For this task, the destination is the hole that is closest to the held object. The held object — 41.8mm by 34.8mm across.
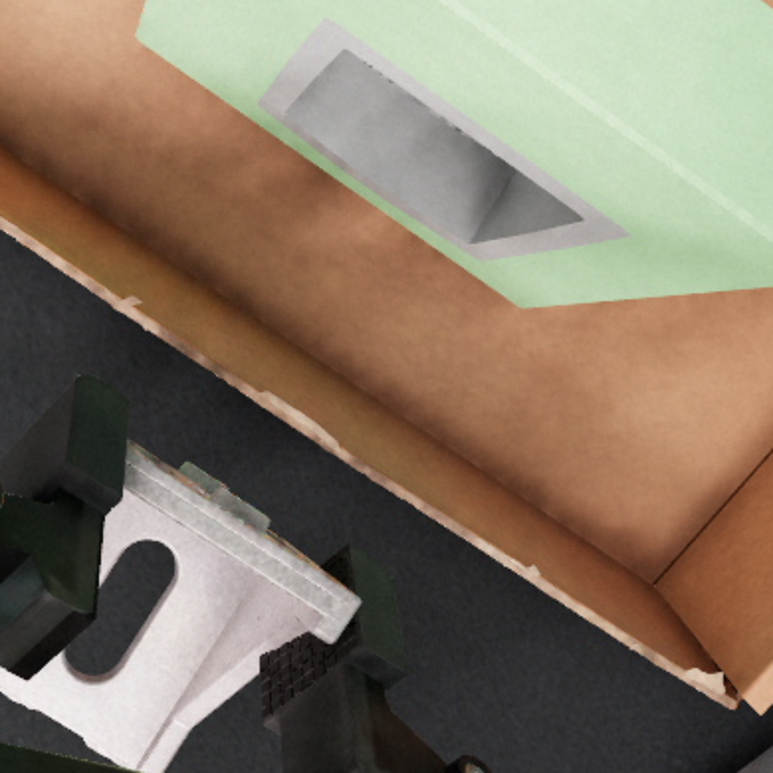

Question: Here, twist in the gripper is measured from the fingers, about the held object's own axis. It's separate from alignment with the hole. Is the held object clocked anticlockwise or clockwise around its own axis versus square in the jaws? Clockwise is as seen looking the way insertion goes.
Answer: Anticlockwise
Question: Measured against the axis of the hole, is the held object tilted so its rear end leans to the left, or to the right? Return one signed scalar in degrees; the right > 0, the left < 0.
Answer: 0
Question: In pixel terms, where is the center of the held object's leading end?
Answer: x=225, y=487
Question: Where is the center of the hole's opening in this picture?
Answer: x=414, y=161
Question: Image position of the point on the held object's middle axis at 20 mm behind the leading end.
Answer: x=142, y=614
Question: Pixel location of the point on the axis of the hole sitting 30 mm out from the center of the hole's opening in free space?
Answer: x=294, y=344
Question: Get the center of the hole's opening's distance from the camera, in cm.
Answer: 17.5 cm
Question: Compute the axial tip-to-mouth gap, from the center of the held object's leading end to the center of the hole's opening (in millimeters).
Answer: 51.1
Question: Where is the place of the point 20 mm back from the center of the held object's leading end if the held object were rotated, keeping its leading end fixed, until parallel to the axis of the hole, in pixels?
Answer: x=141, y=614
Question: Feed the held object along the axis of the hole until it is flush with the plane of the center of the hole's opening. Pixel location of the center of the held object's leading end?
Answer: x=430, y=172
